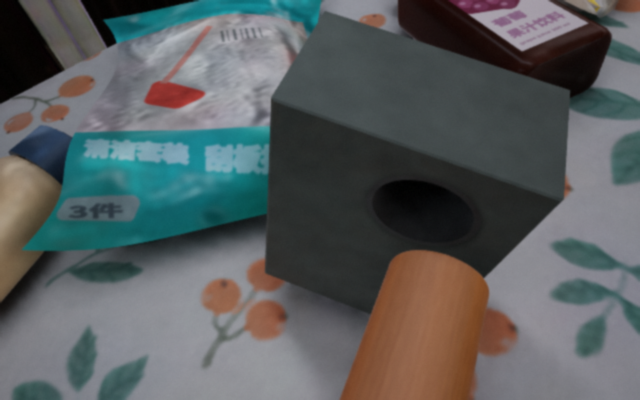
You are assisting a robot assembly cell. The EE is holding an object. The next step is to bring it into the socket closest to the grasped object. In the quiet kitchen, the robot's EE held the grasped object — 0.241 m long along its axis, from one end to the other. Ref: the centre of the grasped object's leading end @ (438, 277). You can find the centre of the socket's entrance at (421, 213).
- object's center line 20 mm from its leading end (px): (419, 346)
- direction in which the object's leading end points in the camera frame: [0.38, -0.74, 0.55]
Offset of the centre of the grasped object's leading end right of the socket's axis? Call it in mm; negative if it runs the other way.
+8.6
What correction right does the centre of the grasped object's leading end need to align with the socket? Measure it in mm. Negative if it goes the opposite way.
-8.6
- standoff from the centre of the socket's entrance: 15.4 mm
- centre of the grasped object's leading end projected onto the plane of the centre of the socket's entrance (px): (448, 231)
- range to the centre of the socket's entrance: 13.2 cm
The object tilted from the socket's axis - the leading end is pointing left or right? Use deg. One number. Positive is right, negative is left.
+2
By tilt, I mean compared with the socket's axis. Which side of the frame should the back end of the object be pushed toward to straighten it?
Right
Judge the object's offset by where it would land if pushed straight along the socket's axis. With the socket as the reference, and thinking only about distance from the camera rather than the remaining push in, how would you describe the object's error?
Further from the camera than the target
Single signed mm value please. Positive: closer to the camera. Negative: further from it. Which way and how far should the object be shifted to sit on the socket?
5.3
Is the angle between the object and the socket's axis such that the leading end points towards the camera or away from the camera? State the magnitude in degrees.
1 deg away
